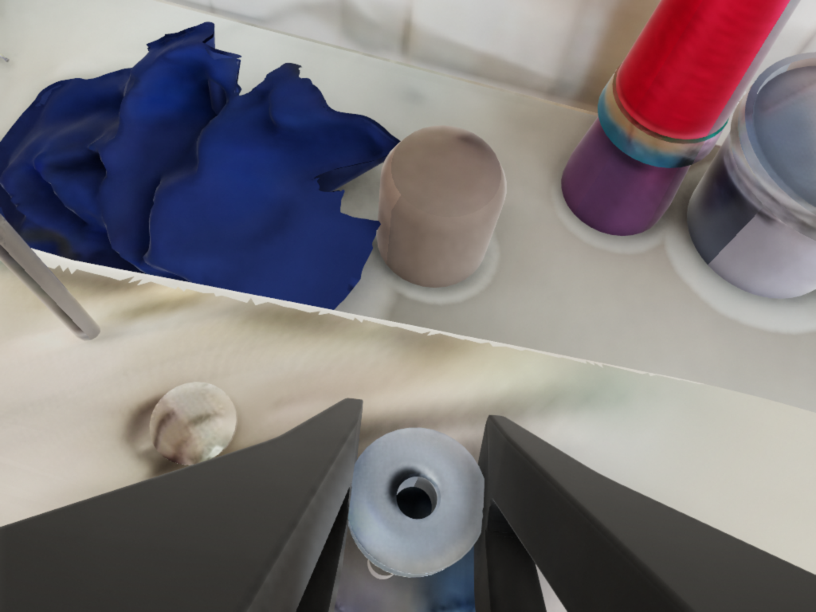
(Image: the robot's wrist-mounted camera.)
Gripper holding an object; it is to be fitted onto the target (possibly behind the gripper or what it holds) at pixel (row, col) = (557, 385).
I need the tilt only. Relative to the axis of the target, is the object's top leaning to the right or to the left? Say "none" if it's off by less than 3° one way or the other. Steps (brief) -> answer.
Bottom at (412, 506)
10 mm back along its center line: (418, 495)
If it were straight, that would be at (418, 496)
The difference has a component of 0.0 px to the left
At about 6.89 px/mm, that's 0.0 / 6.89 = 0.0 mm
Its top leans asin(0.0 / 10) = 0° that way
Answer: none

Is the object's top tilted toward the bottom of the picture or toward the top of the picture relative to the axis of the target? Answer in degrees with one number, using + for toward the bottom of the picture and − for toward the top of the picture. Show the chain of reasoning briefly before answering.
Bottom at (412, 506)
10 mm back along its center line: (418, 495)
If it were straight, that would be at (418, 496)
The difference has a component of 0.6 px toward the top of the picture
At about 7.1 px/mm, that's 0.6 / 7.1 = 0.1 mm
Its top leans asin(0.1 / 10) = 1° that way, so its bottom points toward the bottom of the picture
Answer: -1

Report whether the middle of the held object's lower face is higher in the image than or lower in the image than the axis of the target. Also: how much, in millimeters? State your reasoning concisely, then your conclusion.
Bottom at (412, 506), target at (385, 557)
Gap along the axis ≈ 8.9 mm
Pushed straight on, it lands at (408, 513)
Its miss has a component of 43.8 px toward the top of the picture
Scale that way ≈ 6.27 px/mm
Offset = 43.8 / 6.27 = 7.0 mm
Answer: 7.0 mm higher

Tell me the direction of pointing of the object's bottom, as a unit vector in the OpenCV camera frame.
[-0.07, 0.42, 0.90]

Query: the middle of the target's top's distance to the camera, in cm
12.0 cm

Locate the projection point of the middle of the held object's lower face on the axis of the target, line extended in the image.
(388, 553)
